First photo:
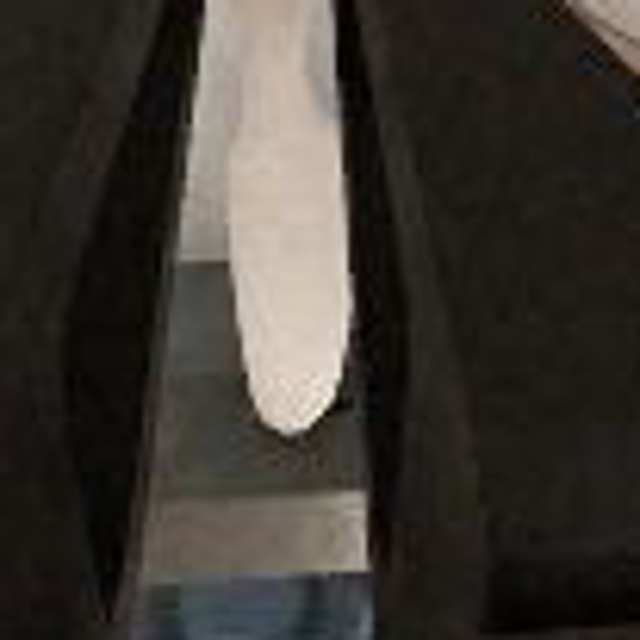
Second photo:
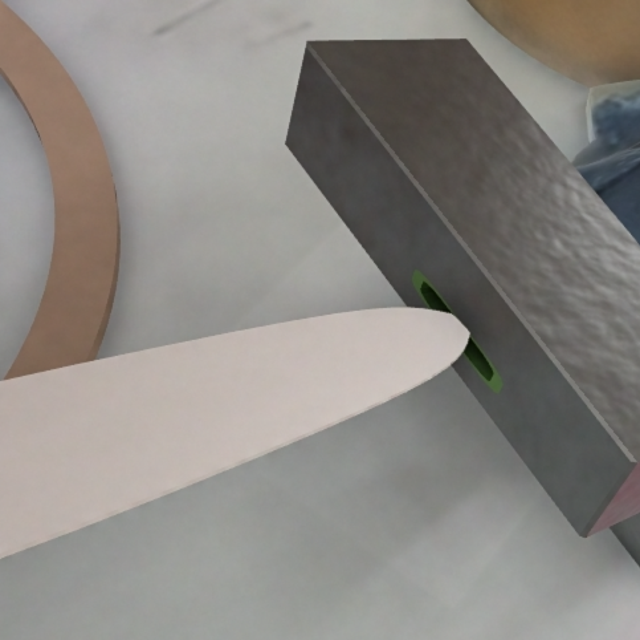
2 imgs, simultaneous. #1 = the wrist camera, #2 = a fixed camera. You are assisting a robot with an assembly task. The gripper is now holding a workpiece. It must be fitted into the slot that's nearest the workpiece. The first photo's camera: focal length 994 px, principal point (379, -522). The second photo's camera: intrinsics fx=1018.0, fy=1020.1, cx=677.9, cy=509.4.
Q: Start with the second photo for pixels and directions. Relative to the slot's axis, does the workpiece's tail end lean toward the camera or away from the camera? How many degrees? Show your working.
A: Leading end at (459, 325)
30 mm back along its center line: (239, 392)
If it were straight, that would be at (231, 381)
The difference has a component of 3.9 px toward the camera
At about 3.91 px/mm, that's 3.9 / 3.91 = 1.0 mm
Its tail end leans asin(1.0 / 30) = 2° that way, so its leading end points away from the camera
Answer: 2° toward
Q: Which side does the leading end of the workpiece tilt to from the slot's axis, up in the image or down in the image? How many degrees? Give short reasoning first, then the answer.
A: Leading end at (459, 325)
30 mm back along its center line: (239, 392)
If it were straight, that would be at (231, 381)
The difference has a component of 12.3 px down in the image
At about 9.69 px/mm, that's 12.3 / 9.69 = 1.3 mm
Its tail end leans asin(1.3 / 30) = 2° that way, so its leading end points up in the image
Answer: 2° up
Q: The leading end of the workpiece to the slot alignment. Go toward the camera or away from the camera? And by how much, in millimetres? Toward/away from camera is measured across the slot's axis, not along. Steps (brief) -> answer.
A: The second photo: leading end at (459, 325), slot at (456, 330)
The first photo: leading end at (295, 427), slot at (305, 407)
Let g be the gap along the axis, d the offset away from the second photo's camera, and s the offset downward in the second photo
s ≈ -0.6 mm
In the second photo it looks -0.6 mm out along the axis: 0.82 g + 0.57 d = -0.6
In the first photo it looks -2.6 mm out along the axis: 0.4 g + 0.82 d + 0.41 s = -2.6
Solving: g = 1.9 mm, d = -3.8 mm
Answer: 3.8 mm away
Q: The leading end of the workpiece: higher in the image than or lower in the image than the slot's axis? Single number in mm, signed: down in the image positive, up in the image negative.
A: -0.6
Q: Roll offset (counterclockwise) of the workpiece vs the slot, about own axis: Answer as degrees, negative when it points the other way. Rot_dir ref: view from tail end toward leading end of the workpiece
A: 6
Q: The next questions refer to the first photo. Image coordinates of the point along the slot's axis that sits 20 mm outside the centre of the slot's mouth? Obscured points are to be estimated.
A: (312, 339)
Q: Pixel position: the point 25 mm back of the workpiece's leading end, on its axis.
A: (295, 342)
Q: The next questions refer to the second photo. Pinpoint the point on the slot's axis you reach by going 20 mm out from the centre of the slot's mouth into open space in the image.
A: (317, 365)
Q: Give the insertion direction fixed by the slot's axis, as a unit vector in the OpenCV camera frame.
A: [0.66, -0.32, 0.68]
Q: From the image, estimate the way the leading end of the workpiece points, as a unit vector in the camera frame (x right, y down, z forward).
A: [0.63, -0.36, 0.69]
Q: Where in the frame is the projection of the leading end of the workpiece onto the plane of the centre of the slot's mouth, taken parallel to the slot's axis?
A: (471, 322)
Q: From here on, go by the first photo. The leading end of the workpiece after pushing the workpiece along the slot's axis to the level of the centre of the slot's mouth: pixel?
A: (295, 433)
